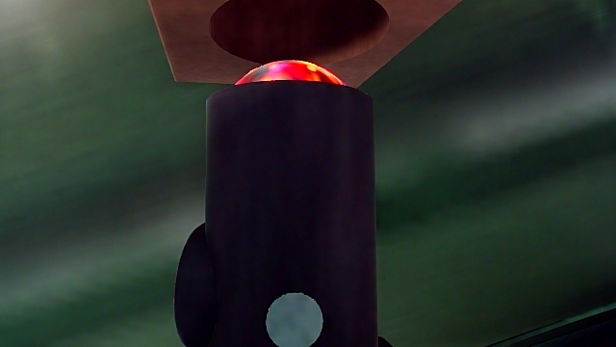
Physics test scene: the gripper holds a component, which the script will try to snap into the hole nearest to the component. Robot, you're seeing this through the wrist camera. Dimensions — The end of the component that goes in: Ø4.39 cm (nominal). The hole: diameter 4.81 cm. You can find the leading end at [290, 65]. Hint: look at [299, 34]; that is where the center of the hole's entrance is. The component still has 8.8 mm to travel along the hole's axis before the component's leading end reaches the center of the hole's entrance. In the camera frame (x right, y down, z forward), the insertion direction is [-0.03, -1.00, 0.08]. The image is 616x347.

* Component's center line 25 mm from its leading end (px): [291, 157]
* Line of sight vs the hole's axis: 65°
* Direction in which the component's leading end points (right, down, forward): [-0.01, -1.00, 0.05]
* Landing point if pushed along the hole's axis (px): [289, 34]
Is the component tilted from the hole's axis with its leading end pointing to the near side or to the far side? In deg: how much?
1° to the near side
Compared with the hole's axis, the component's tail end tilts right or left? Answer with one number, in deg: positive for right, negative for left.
-1
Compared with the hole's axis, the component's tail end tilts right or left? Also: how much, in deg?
1° left
